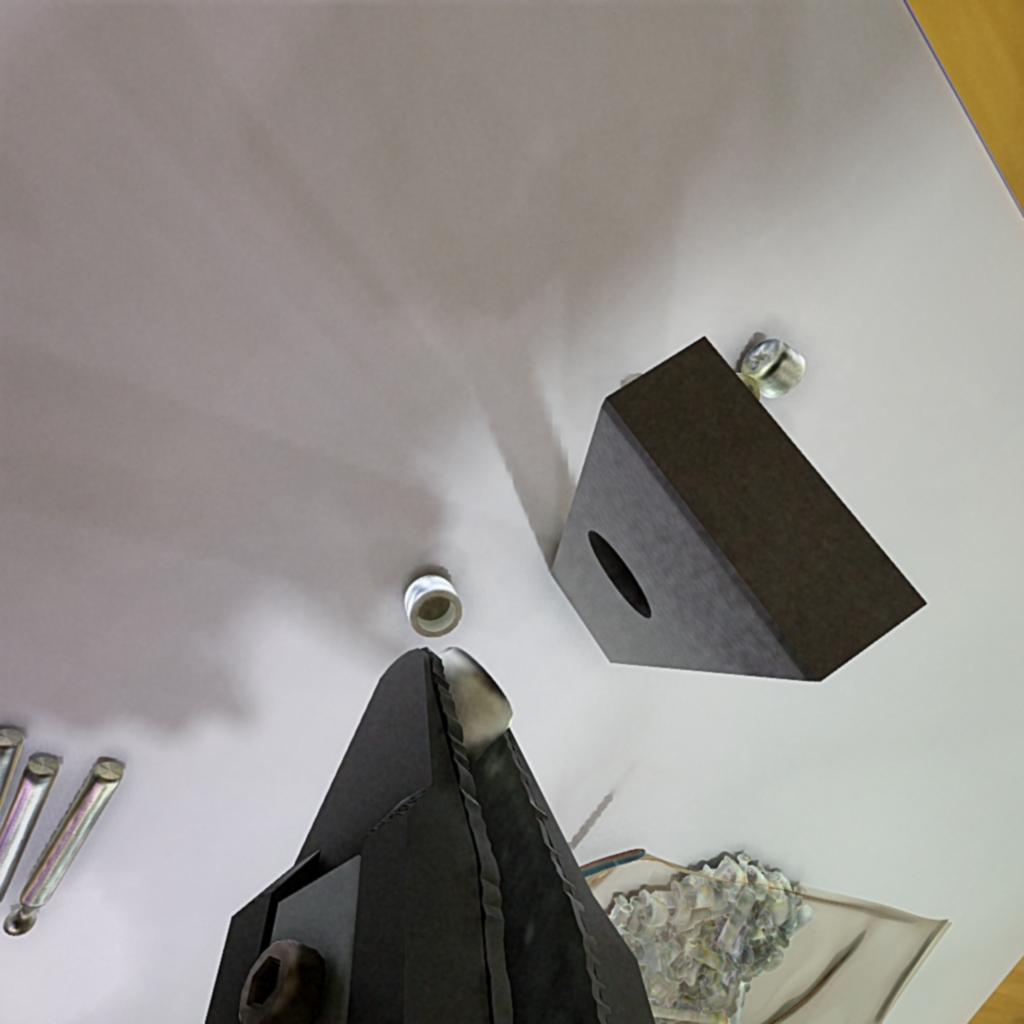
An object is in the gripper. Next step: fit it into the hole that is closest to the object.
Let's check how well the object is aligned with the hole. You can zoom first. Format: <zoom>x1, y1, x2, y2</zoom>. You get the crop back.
<zoom>400, 480, 780, 860</zoom>
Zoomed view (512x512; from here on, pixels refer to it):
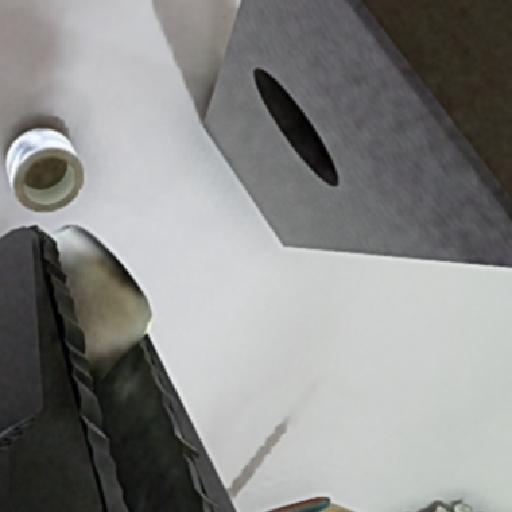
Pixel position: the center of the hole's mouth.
[294, 127]
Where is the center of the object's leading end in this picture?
[115, 267]
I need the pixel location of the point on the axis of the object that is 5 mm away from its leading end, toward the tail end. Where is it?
[81, 299]
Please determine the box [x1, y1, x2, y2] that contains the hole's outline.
[253, 68, 338, 186]
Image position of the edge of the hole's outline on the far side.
[283, 134]
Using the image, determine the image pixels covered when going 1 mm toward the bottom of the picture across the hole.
8.3
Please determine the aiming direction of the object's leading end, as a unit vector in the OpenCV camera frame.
[0.73, -0.58, 0.36]
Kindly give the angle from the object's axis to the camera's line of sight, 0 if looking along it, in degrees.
81
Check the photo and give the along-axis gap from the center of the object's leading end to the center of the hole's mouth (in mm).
27
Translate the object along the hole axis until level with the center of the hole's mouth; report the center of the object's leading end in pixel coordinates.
[313, 134]
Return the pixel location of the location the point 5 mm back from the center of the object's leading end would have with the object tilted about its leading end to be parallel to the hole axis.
[77, 293]
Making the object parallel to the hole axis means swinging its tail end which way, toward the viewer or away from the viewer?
Away
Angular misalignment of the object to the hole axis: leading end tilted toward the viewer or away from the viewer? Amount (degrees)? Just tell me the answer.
13° away
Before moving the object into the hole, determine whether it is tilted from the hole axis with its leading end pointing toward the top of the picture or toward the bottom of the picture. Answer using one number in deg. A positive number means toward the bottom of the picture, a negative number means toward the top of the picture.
-9
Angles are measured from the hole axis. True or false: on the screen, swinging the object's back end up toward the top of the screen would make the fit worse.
False
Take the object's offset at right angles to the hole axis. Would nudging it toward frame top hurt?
No
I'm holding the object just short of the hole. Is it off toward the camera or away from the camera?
It's off toward the camera.
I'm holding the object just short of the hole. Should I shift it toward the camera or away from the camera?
I should shift it away from the camera.
